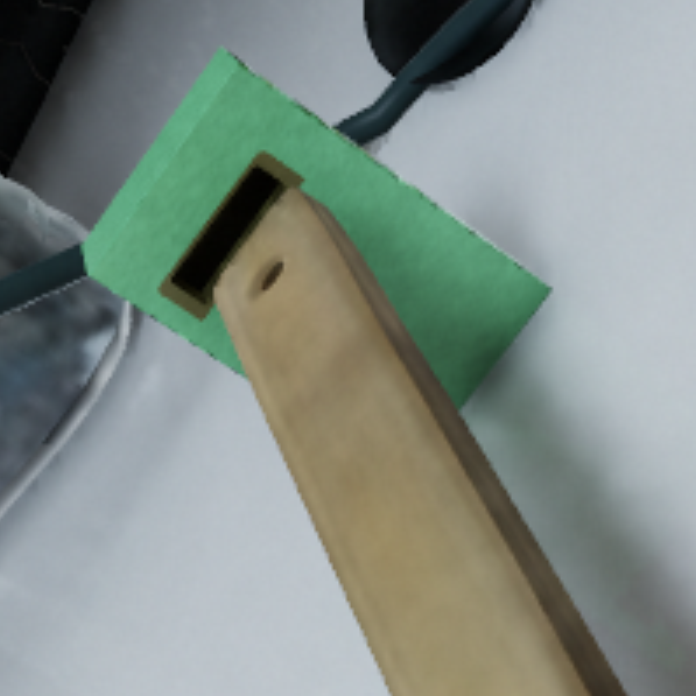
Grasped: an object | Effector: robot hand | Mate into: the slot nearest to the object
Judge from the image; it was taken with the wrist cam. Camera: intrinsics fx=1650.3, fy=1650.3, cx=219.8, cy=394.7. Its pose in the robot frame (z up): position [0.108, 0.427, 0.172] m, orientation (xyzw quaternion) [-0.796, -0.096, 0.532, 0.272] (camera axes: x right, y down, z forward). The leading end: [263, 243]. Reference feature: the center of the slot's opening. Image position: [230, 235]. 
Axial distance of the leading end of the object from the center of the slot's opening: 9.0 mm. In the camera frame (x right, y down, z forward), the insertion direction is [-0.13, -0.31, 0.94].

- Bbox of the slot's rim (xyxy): [169, 162, 291, 306]
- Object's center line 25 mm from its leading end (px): [289, 292]
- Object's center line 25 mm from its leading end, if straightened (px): [286, 278]
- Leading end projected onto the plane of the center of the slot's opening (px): [256, 232]
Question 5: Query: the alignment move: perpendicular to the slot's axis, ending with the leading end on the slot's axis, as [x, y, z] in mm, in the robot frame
[-1.7, -2.8, 3.6]
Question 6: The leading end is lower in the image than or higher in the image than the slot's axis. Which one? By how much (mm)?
0 mm
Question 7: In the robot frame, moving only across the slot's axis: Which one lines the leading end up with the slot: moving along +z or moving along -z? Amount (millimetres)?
4 mm +z
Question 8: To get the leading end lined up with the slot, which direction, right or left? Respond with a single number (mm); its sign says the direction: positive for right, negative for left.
-5
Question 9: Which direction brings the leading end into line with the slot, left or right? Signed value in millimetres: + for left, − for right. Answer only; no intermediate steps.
5
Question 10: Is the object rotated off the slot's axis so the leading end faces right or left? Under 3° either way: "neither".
neither
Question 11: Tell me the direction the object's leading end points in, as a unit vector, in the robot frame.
[-0.82, 0.57, 0.08]
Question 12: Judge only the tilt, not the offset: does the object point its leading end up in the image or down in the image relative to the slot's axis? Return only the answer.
Up
